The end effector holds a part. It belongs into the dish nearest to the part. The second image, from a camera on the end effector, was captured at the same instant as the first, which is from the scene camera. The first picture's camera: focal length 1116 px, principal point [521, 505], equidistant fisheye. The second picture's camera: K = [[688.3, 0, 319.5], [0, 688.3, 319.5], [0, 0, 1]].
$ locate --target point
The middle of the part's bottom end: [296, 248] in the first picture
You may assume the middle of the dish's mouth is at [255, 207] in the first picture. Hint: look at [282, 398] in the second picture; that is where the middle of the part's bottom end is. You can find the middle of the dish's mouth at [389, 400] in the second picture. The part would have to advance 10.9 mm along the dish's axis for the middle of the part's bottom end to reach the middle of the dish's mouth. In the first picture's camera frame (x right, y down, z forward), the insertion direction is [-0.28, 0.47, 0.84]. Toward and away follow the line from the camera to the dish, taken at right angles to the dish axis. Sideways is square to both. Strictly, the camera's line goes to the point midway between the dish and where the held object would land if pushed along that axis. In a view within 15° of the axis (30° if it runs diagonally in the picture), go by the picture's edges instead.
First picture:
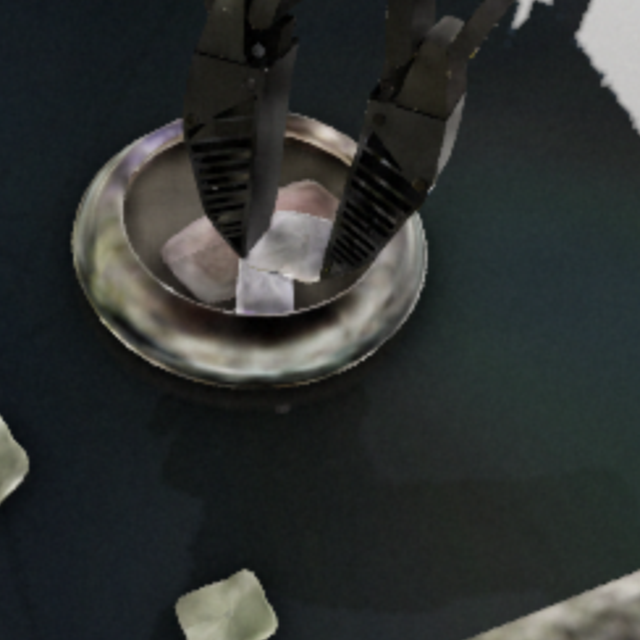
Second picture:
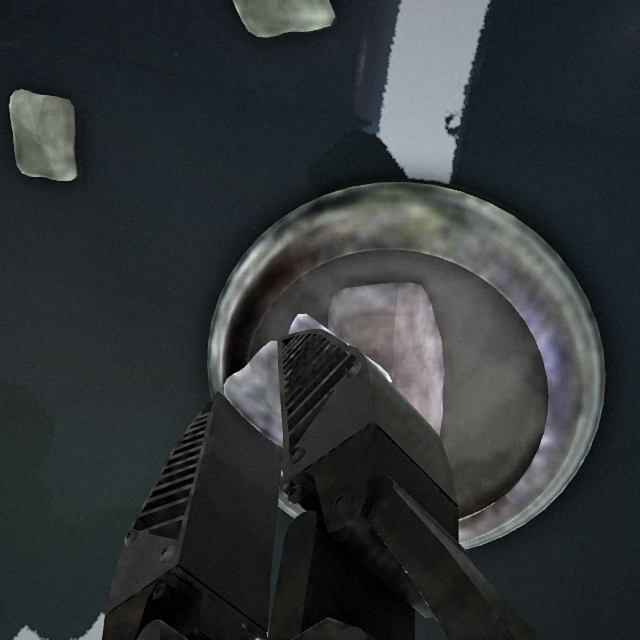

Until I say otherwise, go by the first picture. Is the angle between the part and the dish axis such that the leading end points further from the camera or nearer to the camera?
Nearer

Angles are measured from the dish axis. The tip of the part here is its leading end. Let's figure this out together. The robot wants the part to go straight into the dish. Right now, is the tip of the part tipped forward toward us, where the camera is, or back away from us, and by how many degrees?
Forward toward us, 8 degrees.
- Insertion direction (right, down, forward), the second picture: [0.20, -0.27, 0.94]
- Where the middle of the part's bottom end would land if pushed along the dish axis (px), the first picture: [292, 270]
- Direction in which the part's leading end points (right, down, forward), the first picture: [-0.25, 0.59, 0.77]
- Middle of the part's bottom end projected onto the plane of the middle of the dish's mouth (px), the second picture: [291, 384]
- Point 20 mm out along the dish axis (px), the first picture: [261, 164]

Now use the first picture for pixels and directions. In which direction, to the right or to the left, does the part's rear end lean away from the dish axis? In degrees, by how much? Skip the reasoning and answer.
Left, 2 degrees

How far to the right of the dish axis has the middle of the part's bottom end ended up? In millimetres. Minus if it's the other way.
+15.2

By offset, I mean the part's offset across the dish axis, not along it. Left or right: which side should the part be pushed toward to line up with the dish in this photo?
left

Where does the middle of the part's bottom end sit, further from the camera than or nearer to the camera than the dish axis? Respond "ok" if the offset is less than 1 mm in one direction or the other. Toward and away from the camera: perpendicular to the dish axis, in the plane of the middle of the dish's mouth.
Nearer

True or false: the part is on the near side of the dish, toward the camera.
True
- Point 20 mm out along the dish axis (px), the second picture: [381, 429]
